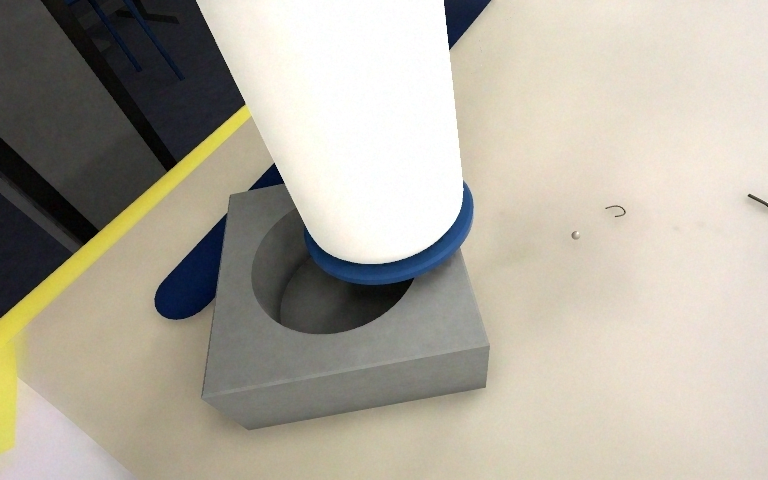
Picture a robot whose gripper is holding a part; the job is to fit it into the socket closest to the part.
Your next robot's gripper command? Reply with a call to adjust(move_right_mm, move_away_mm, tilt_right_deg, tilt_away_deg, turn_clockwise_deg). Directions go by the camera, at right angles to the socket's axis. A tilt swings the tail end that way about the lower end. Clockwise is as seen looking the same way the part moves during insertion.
adjust(-21.1, -4.6, 2, -6, 0)
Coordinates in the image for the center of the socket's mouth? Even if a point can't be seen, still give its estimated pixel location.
x=334, y=254
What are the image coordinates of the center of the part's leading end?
x=387, y=217
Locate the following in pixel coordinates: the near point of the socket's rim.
x=353, y=329
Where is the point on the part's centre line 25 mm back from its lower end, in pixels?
x=371, y=158
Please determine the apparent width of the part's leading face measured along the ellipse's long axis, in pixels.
170
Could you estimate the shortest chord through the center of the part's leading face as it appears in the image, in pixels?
116
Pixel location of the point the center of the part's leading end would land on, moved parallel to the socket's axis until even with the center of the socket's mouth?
x=389, y=227
